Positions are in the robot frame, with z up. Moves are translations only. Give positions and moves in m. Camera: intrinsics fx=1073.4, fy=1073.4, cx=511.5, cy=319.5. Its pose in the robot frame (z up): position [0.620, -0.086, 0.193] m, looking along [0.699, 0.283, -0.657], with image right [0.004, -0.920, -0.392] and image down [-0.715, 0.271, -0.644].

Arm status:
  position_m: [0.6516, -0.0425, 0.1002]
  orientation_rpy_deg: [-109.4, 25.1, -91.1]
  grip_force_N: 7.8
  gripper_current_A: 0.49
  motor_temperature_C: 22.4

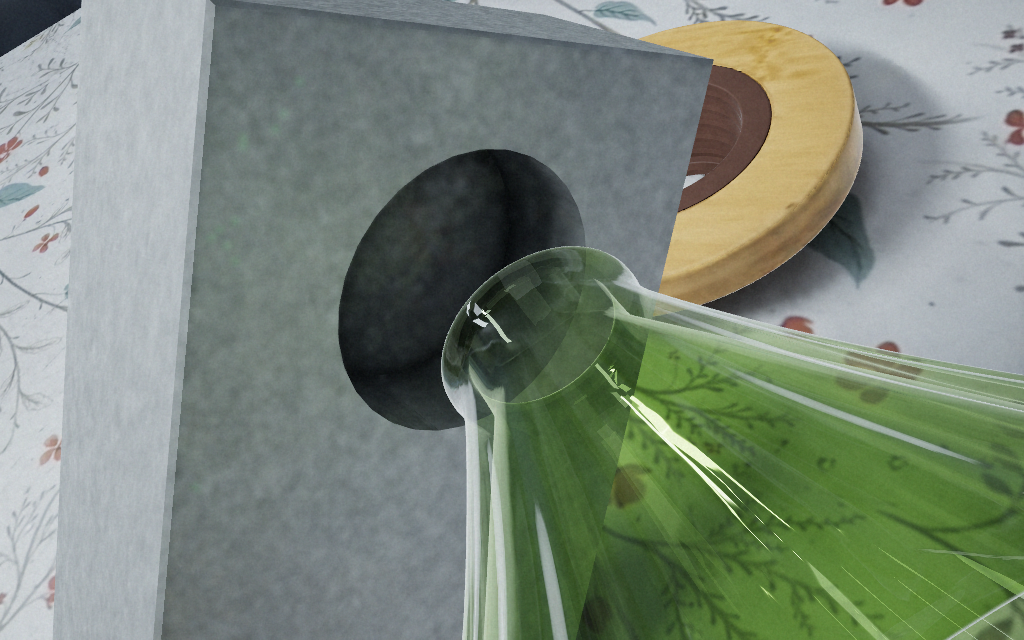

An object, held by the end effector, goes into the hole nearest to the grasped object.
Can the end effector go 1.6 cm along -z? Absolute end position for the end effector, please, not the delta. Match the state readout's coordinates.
[0.6516, -0.0425, 0.0842]
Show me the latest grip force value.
7.8 N
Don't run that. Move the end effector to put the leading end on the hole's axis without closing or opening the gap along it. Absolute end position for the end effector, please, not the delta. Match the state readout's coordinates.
[0.6493, -0.0398, 0.1092]
